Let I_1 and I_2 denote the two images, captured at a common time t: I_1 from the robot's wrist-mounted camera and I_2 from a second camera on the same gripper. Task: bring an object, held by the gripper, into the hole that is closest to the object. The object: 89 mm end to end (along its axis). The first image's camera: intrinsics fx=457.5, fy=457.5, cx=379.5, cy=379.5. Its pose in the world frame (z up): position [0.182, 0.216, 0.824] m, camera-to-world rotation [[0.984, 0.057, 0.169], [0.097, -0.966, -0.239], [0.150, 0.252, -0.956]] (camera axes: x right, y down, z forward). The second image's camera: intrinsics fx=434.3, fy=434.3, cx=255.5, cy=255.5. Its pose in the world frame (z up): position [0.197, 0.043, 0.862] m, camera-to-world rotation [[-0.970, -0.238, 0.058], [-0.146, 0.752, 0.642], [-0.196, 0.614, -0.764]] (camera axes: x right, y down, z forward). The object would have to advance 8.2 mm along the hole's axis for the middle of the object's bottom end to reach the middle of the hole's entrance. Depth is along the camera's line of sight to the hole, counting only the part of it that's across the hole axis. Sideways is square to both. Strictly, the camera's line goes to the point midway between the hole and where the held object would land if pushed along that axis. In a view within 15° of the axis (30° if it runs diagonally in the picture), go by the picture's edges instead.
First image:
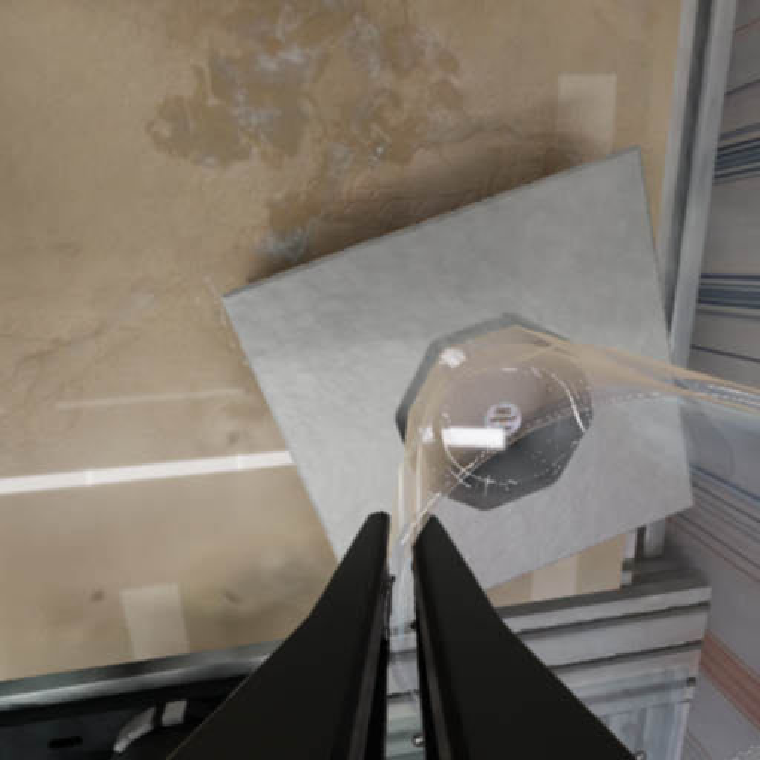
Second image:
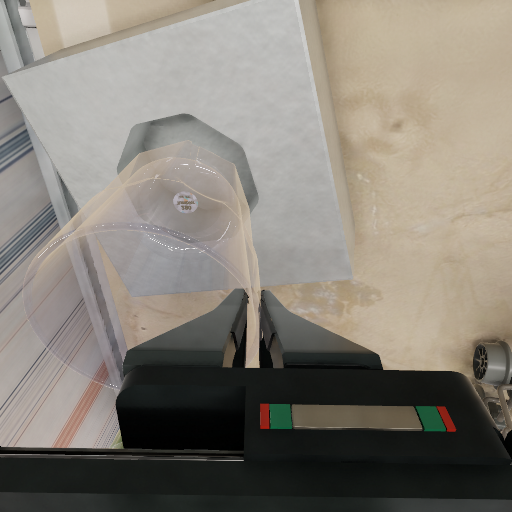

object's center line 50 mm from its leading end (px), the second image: (167, 257)
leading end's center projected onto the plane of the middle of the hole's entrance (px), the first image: (491, 408)

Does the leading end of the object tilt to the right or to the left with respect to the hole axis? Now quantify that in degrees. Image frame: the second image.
left, 6.5°
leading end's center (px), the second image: (186, 199)
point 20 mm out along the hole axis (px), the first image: (521, 437)
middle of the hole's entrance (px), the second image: (186, 185)

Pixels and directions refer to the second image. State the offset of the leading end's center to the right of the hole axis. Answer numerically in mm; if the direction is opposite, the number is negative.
3.8
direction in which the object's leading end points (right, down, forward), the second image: [0.04, -0.59, 0.80]
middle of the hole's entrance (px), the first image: (497, 417)
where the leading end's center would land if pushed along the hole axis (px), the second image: (191, 191)
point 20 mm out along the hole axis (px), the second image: (173, 205)
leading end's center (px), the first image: (500, 415)
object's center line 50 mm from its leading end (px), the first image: (549, 492)

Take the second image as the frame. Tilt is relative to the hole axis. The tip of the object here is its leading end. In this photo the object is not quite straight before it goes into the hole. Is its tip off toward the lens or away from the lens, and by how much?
Away from the lens, 7.0°

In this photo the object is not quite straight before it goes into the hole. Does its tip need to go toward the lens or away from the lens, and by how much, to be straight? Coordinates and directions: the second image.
Toward the lens, 7.0°

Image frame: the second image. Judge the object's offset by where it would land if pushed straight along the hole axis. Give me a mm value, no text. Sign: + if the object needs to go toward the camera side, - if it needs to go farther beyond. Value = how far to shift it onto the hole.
1.7

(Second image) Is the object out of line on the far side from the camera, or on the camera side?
On the far side from the camera, 1.7 mm.
